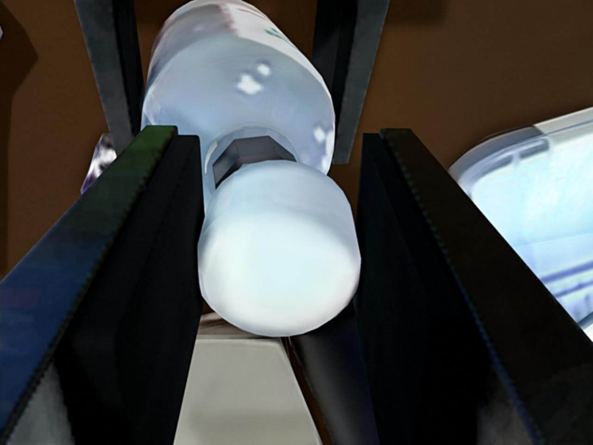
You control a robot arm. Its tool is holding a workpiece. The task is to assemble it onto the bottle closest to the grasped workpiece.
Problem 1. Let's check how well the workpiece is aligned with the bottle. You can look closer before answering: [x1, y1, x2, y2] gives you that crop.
[100, 30, 420, 350]
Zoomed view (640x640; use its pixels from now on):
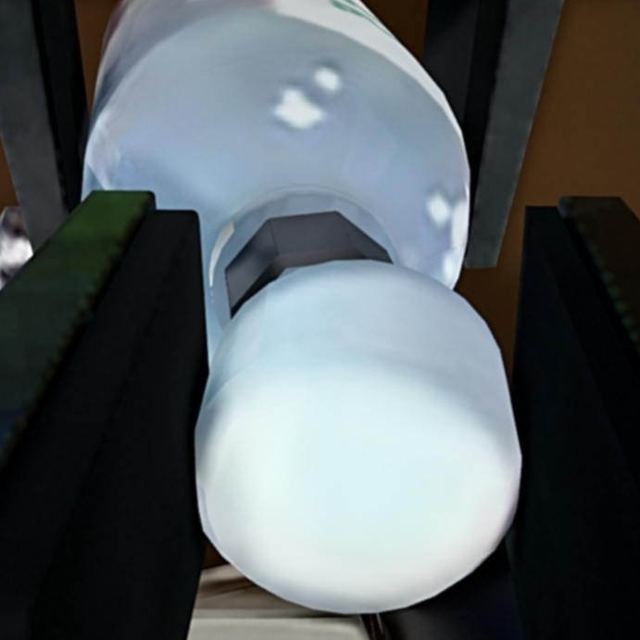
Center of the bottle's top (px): (322, 332)
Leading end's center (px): (357, 395)
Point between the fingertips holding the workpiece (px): (357, 363)
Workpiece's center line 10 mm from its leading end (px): (355, 474)
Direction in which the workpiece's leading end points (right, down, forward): [-0.01, -0.51, 0.86]
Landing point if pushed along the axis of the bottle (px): (319, 285)
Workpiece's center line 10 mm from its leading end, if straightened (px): (383, 469)
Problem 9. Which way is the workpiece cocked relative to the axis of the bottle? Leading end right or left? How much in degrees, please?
Right, 11°
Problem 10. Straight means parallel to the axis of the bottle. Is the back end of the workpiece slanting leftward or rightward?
It slants leftward.
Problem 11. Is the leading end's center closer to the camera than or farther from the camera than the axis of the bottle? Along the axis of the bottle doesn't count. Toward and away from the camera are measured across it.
Closer
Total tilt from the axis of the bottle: 11°
